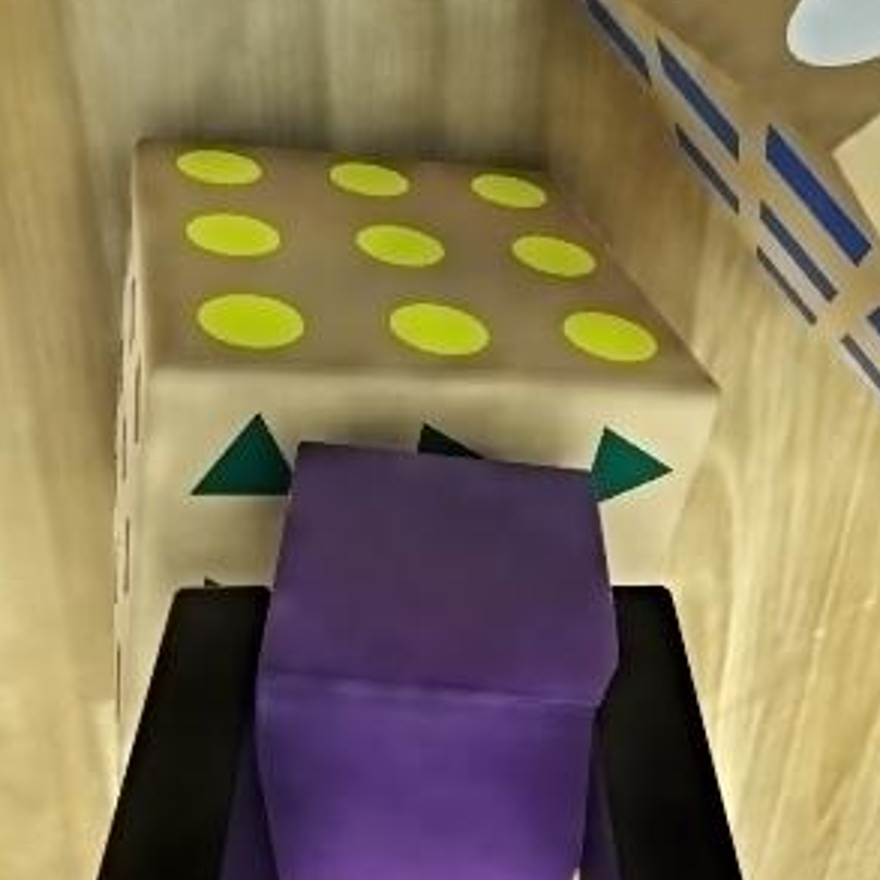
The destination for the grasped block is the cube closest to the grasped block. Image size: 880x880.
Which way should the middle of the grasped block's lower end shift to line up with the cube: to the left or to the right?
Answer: Left
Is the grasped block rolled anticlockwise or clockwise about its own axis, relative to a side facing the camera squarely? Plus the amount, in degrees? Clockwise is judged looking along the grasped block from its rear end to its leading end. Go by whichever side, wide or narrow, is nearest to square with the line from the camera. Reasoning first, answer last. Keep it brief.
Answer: Across its leading end, its midline runs from (290, 549) to (567, 576)
Square to the camera, that would run from (290, 559) to (569, 566)
So it's rolled about 6° clockwise
Final answer: Clockwise, 6 degrees
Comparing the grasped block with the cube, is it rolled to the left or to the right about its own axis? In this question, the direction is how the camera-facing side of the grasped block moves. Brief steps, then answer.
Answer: Across its leading end, its midline runs from (290, 549) to (567, 576)
Matched to the cube, that would run from (291, 541) to (565, 583)
So it's rolled about 4° to the left
Final answer: Left
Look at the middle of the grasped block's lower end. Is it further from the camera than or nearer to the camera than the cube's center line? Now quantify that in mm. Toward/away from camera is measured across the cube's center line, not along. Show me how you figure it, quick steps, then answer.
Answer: Leading end at (430, 562), cube at (411, 612)
Gap along the axis ≈ 5.3 mm
Pushed straight on, it lands at (417, 524)
Its miss has a component of 81.2 px nearer to the camera
Scale that way ≈ 7.57 px/mm
Offset = 81.2 / 7.57 = 10.7 mm
Final answer: Nearer, 10.7 mm
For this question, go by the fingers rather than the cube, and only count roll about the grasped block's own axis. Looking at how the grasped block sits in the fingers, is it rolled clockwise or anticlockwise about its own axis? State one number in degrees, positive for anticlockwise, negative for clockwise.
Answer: -8
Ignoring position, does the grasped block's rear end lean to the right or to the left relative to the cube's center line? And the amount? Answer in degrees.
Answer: Left, 14 degrees
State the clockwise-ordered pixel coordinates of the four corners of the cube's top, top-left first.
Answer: (150, 376), (731, 393), (592, 776), (118, 813)
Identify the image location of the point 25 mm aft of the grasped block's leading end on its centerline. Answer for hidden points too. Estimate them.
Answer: (423, 806)
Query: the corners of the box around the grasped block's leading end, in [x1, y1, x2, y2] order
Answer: [284, 437, 595, 670]
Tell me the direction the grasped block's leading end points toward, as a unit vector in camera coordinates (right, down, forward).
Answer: [0.01, -0.57, 0.82]
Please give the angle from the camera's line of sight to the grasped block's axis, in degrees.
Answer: 44 degrees
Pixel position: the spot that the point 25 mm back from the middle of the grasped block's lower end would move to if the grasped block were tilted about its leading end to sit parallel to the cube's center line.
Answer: (508, 790)
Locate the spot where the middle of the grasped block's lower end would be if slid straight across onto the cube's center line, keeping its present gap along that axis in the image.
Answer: (423, 651)
